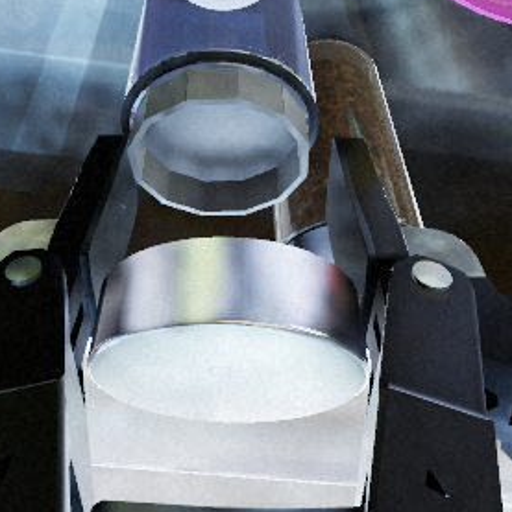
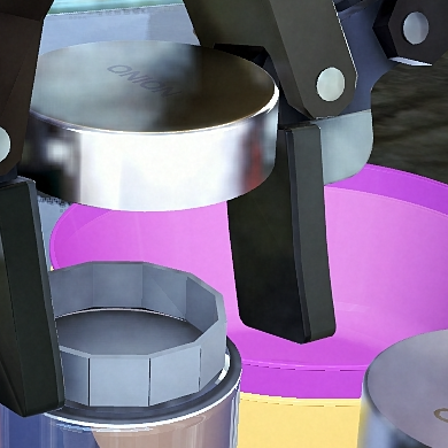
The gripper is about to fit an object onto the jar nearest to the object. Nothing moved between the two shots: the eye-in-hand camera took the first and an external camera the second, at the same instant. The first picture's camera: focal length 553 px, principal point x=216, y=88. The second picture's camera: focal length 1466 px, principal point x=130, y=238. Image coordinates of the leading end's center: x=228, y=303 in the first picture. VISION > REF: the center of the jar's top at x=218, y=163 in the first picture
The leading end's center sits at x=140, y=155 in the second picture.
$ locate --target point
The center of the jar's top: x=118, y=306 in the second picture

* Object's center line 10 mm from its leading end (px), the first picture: x=227, y=364
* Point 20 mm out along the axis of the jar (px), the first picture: x=216, y=249
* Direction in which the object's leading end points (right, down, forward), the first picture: [0.03, -0.69, 0.72]
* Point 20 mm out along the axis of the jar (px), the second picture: x=119, y=199
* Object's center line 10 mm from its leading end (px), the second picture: x=142, y=97
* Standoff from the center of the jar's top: 28.5 mm
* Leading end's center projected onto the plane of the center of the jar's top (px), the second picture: x=137, y=311
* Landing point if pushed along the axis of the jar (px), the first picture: x=229, y=172

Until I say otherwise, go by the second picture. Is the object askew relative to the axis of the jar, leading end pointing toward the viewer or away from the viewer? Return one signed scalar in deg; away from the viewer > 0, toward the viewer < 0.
1.8

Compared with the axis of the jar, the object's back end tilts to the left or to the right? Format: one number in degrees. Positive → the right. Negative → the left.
0.2

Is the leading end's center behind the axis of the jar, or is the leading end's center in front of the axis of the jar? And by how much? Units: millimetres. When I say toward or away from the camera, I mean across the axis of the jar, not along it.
1.6 mm in front

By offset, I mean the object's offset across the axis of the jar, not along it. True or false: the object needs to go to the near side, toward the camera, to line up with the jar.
False

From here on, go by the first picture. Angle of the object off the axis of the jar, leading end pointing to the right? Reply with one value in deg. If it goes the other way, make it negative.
0.6
